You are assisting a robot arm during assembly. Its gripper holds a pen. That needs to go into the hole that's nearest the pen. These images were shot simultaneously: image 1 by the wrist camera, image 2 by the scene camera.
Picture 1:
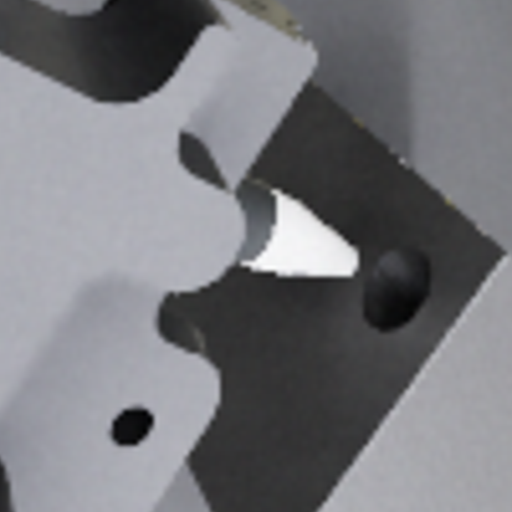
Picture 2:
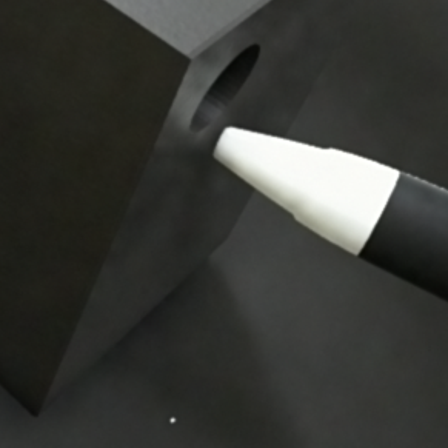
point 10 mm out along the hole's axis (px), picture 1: [350, 249]

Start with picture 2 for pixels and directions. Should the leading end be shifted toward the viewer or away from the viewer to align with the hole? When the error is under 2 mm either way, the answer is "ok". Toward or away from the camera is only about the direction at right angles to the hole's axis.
toward

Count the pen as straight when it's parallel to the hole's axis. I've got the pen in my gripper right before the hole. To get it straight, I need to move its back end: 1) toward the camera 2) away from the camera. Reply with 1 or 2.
1

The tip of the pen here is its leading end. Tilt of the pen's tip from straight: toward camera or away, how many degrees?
Toward, 6°

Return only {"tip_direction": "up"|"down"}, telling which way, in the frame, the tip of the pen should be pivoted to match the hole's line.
{"tip_direction": "up"}
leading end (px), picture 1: [349, 262]
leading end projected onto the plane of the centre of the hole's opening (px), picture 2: [210, 134]
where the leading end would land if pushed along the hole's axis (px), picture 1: [355, 267]
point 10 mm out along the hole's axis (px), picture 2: [303, 143]
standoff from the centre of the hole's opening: 0.0014 m
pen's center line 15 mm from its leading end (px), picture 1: [271, 231]
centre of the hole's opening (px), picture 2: [224, 89]
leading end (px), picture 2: [219, 141]

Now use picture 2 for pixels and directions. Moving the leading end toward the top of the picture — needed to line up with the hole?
yes

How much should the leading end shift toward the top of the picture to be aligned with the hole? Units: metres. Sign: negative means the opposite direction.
+0.0051
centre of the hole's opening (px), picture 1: [396, 287]
